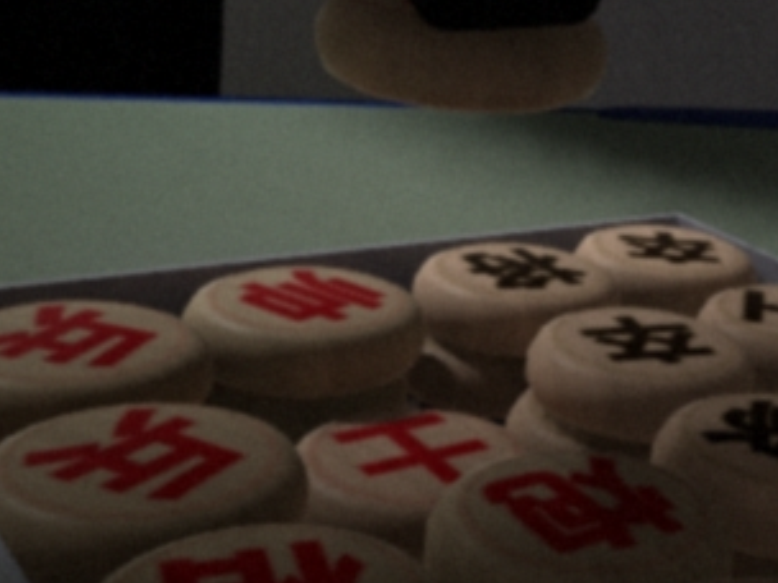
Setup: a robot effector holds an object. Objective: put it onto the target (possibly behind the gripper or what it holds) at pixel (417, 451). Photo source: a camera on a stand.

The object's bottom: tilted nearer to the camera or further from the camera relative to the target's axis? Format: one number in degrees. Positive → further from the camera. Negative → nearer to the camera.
1
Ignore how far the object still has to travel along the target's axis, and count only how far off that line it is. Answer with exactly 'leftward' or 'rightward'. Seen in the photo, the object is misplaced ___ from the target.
rightward
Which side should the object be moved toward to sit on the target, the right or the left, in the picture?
left
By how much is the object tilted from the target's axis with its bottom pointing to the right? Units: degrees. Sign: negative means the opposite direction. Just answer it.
1
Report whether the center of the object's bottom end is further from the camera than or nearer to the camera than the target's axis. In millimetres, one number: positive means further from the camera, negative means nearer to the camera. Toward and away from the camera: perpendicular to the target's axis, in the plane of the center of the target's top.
-2.5
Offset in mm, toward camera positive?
2.5 mm
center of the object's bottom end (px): (462, 85)
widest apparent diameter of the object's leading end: 273 px
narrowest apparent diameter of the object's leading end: 57 px
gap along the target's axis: 39.6 mm
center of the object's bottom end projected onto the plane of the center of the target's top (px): (430, 462)
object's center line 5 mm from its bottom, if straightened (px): (466, 34)
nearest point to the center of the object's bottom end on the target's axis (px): (447, 79)
